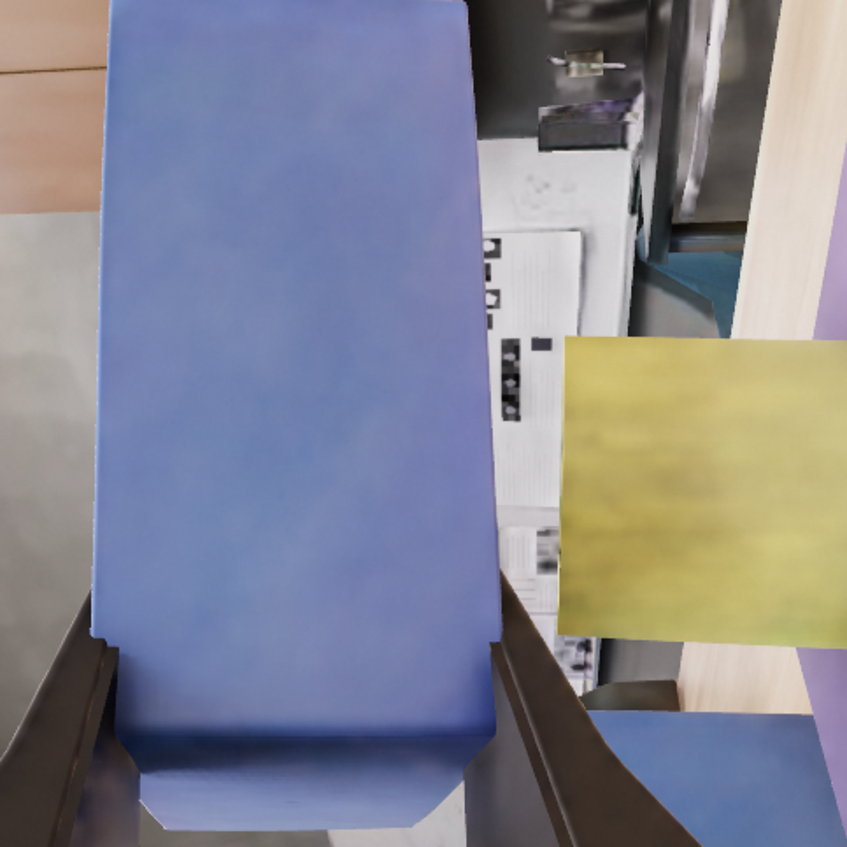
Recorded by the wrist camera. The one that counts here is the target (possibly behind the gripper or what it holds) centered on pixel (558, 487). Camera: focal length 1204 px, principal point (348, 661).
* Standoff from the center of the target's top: 15 mm
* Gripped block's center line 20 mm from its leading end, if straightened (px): (279, 488)

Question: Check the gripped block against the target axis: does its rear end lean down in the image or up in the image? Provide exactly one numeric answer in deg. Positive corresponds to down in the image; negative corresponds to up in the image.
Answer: 0

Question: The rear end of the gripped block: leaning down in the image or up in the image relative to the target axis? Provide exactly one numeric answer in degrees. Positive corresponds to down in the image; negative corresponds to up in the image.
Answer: 0
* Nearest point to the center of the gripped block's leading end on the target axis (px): (442, 488)
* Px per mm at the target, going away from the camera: 0.1

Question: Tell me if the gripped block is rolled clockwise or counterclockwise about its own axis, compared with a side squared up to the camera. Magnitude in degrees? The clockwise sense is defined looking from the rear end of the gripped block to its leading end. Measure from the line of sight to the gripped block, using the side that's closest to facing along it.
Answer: 22° counterclockwise
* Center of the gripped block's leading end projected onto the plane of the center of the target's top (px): (559, 486)
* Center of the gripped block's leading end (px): (436, 487)

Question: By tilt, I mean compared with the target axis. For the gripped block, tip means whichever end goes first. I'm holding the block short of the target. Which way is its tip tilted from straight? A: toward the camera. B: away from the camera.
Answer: B

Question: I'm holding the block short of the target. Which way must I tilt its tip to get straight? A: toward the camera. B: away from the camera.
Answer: A
